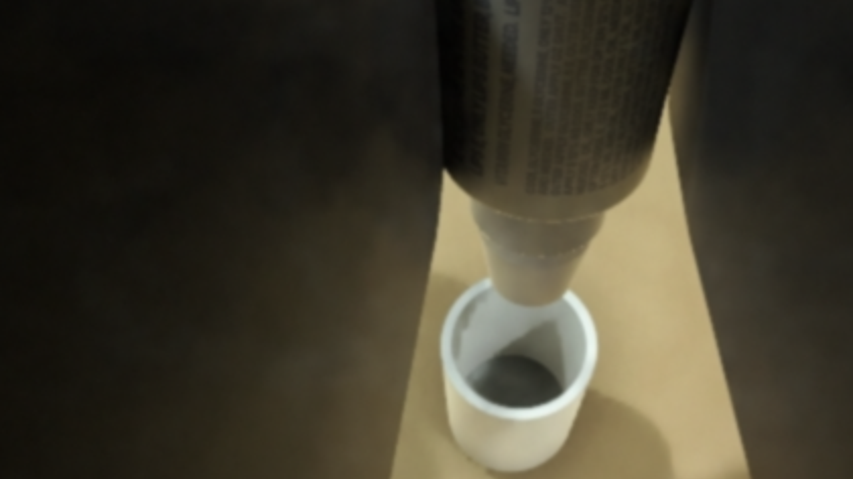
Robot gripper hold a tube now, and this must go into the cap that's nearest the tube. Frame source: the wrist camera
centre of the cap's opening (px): (519, 342)
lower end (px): (530, 277)
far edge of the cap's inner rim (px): (529, 282)
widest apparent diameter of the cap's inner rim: 134 px
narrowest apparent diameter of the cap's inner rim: 125 px
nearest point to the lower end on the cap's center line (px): (532, 261)

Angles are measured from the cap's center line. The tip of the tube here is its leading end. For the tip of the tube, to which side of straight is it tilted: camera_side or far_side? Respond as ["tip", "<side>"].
["tip", "camera_side"]

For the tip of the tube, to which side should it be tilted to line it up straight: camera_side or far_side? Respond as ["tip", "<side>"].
["tip", "far_side"]
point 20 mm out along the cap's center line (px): (534, 245)
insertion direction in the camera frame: [-0.09, 0.57, 0.82]
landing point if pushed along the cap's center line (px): (517, 358)

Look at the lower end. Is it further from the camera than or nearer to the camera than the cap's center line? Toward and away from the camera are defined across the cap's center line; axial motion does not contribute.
nearer
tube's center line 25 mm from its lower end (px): (557, 45)
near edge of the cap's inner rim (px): (509, 407)
